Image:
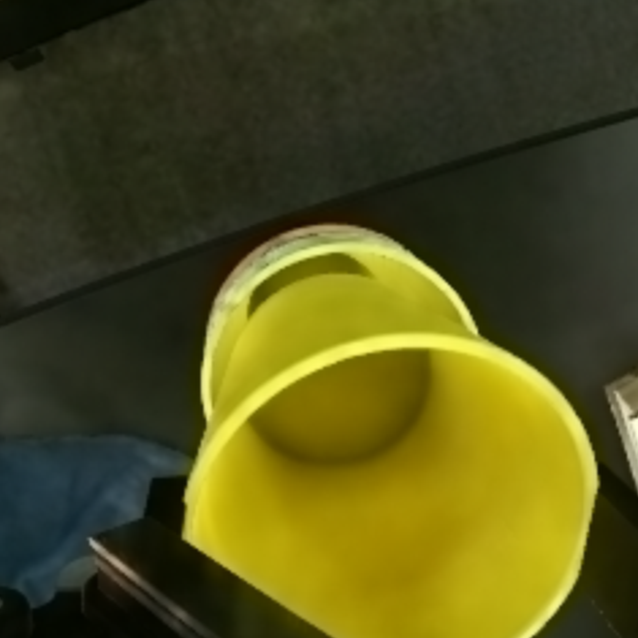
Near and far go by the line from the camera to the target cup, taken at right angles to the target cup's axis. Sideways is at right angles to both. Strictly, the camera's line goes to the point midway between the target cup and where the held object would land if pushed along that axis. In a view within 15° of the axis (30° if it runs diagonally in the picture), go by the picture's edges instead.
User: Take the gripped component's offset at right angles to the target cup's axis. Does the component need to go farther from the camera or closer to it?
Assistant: Farther from the camera, by 5.9 mm.
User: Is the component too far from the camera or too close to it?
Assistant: Too close to the camera, by 5.9 mm.
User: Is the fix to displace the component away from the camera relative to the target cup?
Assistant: Yes
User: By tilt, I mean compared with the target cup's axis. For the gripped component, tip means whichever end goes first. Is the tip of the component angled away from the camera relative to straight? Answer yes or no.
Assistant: no
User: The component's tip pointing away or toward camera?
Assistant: toward
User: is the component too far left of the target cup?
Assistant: yes
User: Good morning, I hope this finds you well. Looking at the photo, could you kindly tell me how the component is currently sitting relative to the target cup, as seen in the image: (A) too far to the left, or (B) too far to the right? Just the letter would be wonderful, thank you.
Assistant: A
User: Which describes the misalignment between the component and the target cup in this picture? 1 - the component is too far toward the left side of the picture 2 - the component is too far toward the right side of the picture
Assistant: 1
